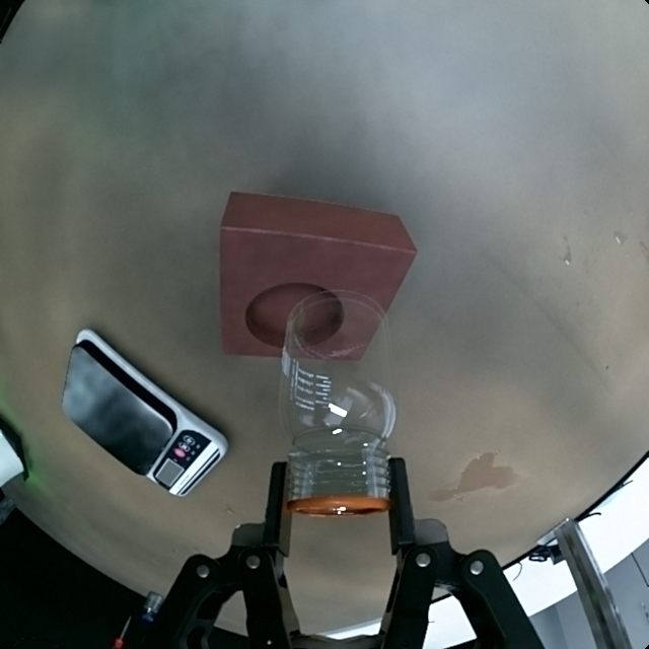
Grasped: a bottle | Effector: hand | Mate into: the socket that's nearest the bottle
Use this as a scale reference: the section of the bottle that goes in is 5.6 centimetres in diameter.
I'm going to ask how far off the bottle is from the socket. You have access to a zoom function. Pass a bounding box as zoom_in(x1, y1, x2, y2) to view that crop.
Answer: zoom_in(170, 220, 510, 560)
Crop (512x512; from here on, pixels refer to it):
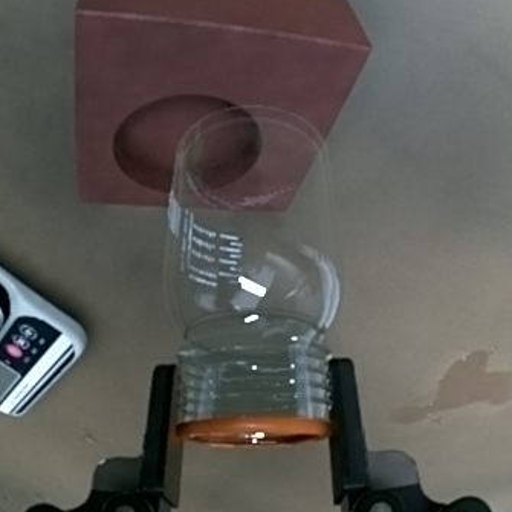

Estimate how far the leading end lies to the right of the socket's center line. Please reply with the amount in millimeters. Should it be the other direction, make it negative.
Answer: 23.7

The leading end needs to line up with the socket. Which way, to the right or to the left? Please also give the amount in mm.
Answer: left, 23.7 mm

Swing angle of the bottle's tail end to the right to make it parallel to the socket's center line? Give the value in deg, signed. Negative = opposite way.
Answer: 7

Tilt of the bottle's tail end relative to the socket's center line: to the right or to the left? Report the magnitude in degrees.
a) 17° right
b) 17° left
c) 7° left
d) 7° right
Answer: c

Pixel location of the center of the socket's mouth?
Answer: (187, 150)

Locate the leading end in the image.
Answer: (251, 155)

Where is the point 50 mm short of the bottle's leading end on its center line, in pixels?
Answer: (253, 277)

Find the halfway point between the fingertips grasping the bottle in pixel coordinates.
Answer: (253, 370)

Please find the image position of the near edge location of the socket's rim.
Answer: (177, 94)

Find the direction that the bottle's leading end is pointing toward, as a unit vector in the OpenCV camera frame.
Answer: [0.01, -0.76, 0.65]

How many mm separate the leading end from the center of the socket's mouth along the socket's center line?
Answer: 5.2 mm

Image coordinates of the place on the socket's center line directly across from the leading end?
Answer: (188, 160)

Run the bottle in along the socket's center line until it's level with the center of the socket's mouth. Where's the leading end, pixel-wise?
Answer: (250, 144)

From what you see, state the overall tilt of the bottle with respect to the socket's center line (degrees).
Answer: 7°
